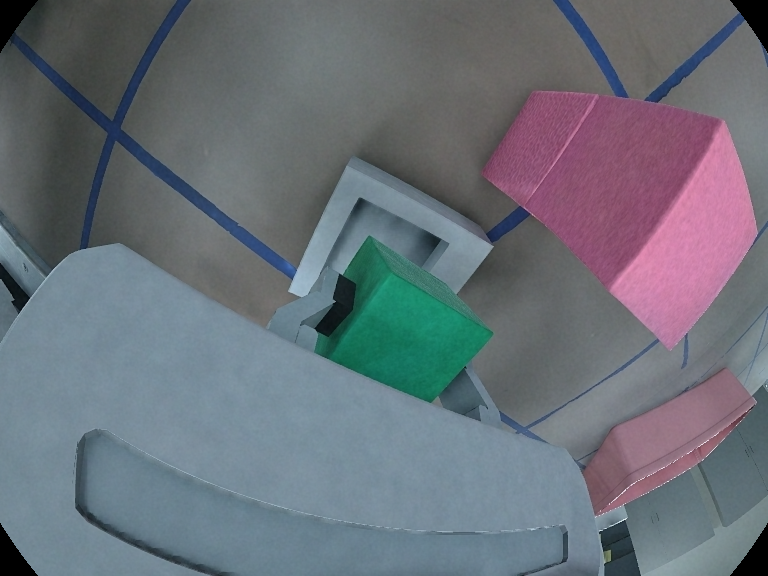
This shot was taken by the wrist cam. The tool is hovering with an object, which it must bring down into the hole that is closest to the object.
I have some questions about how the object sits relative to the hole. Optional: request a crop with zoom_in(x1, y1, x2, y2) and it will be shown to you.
zoom_in(220, 100, 580, 460)
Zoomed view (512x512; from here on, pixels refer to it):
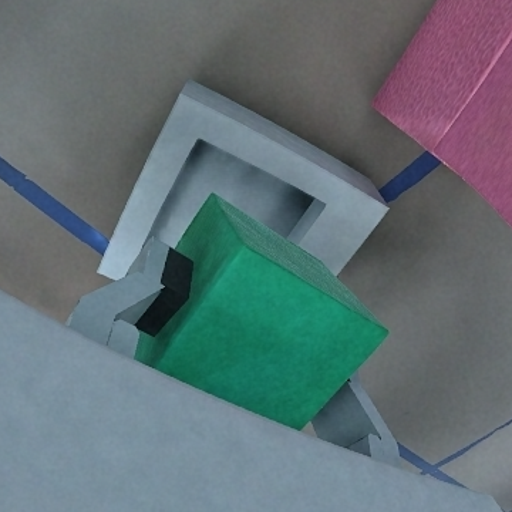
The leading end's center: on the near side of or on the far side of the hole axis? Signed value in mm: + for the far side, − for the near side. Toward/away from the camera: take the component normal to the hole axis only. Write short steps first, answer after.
Leading end at (227, 289), hole at (226, 233)
Gap along the axis ≈ 20.8 mm
Pushed straight in, it lands at (227, 256)
Its miss has a component of 23.0 px to the far side
Scale that way ≈ 2.28 px/mm
Offset = 23.0 / 2.28 = 10.1 mm
Answer: 10.1
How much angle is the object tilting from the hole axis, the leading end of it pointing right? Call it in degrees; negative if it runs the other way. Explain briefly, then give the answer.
Leading end at (227, 289)
50 mm back along its center line: (255, 375)
If it were straight, that would be at (226, 406)
The difference has a component of 27.6 px right
At about 4.0 px/mm, that's 27.6 / 4.0 = 6.9 mm
Its rear end leans asin(6.9 / 50) = 8° that way, so its leading end points left
Answer: -8
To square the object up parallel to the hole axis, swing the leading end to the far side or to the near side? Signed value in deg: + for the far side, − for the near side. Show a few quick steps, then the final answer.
Leading end at (227, 289)
50 mm back along its center line: (255, 375)
If it were straight, that would be at (226, 406)
The difference has a component of 26.5 px to the near side
At about 2.52 px/mm, that's 26.5 / 2.52 = 10.5 mm
Its rear end leans asin(10.5 / 50) = 12° that way, so its leading end points to the far side
Answer: -12
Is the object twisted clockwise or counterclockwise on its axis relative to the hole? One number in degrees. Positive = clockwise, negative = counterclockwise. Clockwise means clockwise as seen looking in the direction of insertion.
7
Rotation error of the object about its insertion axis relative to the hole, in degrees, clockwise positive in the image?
+7
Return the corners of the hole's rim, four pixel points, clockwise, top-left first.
(198, 136), (327, 204), (249, 310), (134, 261)
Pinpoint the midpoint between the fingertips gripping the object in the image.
(247, 308)
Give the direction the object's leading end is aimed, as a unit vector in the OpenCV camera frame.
[-0.15, -0.37, 0.92]
